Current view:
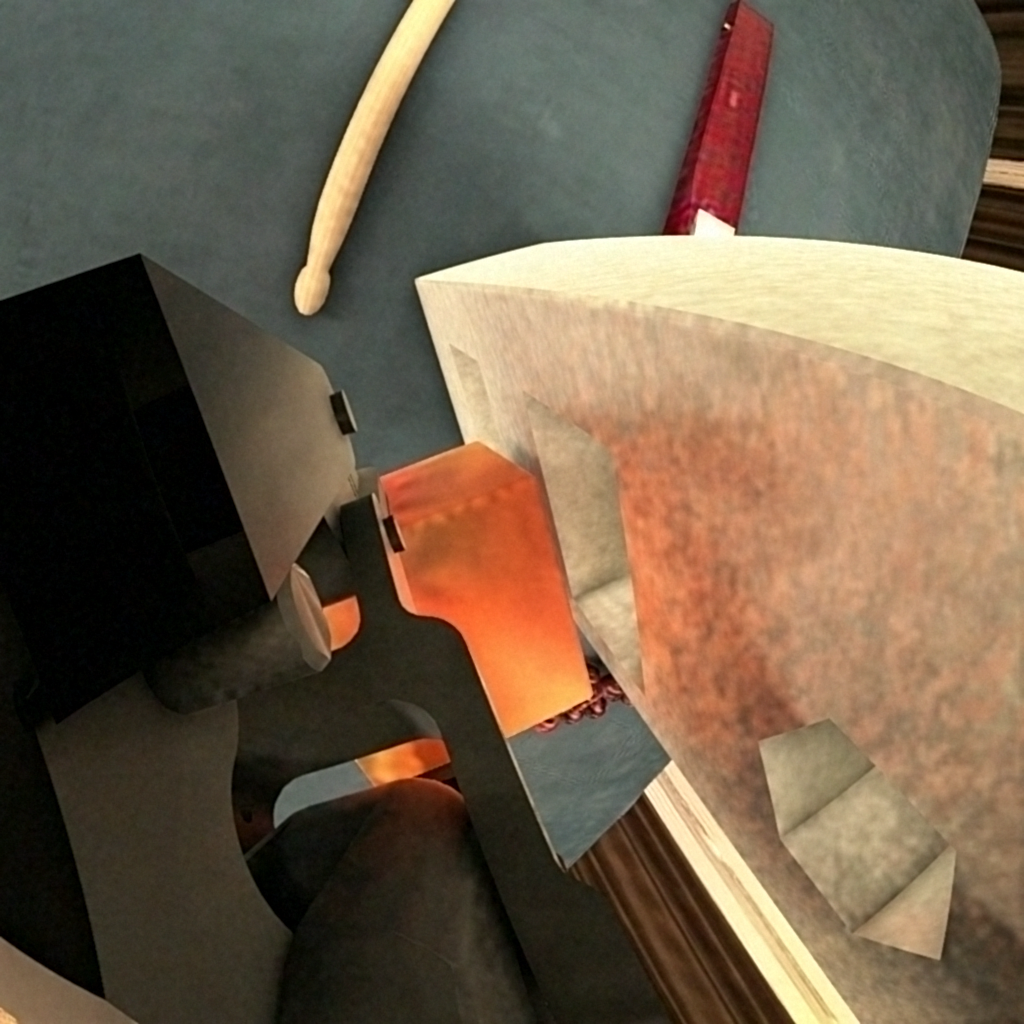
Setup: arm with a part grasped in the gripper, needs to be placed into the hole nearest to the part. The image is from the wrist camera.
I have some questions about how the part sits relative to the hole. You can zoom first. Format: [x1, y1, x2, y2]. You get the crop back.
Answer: [380, 270, 890, 780]
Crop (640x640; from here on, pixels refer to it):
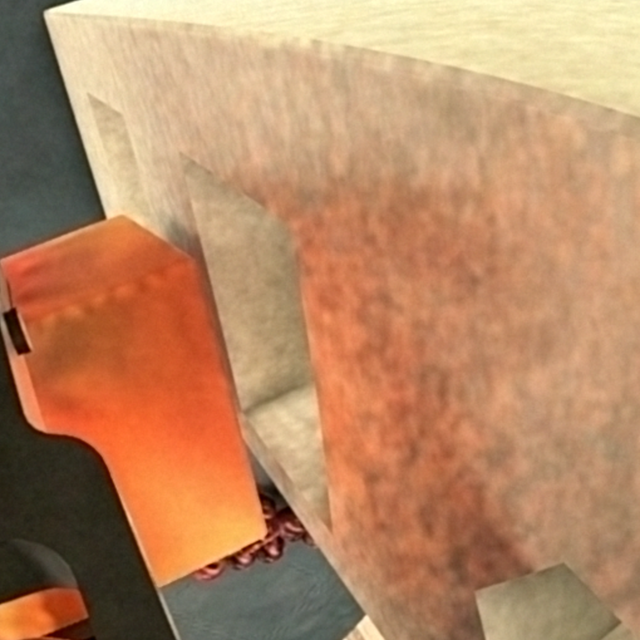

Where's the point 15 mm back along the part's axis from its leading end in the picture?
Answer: [125, 404]

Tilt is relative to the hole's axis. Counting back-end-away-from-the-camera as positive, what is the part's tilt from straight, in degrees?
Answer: -5 degrees

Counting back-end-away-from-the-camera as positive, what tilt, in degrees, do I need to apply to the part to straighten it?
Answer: 5 degrees

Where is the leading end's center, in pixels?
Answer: [198, 372]

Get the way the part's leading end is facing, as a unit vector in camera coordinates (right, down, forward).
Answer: [0.90, -0.38, 0.24]

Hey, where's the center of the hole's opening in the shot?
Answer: [259, 346]

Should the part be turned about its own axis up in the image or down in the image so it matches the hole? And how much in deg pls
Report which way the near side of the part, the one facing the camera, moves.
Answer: 7° down

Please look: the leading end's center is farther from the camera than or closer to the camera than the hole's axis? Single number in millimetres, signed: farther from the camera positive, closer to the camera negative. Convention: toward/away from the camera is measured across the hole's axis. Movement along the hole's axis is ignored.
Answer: +15.0

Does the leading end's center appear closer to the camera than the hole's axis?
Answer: No

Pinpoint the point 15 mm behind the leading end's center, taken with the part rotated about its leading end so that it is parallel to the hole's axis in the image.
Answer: [124, 402]

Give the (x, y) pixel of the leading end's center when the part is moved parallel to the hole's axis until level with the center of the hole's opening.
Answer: [240, 354]

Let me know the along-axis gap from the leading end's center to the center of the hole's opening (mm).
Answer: 8.8

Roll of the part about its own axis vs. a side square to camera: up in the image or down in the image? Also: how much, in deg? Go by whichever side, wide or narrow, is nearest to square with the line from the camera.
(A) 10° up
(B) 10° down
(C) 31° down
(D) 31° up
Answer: C

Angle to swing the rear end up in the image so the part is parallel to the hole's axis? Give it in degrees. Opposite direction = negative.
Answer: +2

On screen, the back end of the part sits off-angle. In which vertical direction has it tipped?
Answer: Down

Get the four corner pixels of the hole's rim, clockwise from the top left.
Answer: [177, 149], [290, 225], [333, 537], [242, 412]

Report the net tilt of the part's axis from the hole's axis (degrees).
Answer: 5
